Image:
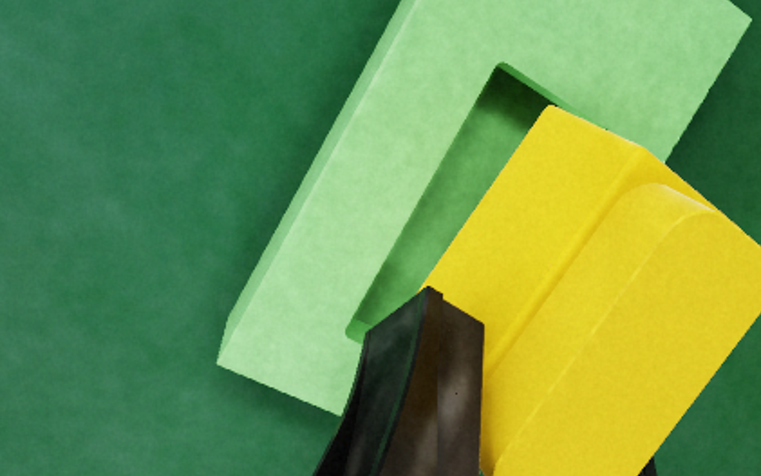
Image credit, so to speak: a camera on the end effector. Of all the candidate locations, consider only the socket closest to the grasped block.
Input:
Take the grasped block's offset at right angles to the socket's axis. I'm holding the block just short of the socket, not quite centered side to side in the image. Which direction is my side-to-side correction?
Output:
Leftward.

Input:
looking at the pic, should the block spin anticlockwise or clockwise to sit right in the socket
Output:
anticlockwise

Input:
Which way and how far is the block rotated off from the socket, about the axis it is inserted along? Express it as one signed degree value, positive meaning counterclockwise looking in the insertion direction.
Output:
-5°

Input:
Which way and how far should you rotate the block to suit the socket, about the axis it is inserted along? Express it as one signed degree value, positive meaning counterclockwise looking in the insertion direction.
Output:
+5°

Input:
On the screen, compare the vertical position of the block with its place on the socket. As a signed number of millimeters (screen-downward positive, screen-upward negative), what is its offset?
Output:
+4.5 mm

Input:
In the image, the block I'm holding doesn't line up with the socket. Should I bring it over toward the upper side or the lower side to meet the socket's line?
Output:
upper

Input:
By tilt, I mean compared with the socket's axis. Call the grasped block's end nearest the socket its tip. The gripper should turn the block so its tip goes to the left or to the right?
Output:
So the tip goes to the right.

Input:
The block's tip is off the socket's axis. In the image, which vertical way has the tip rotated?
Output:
Up
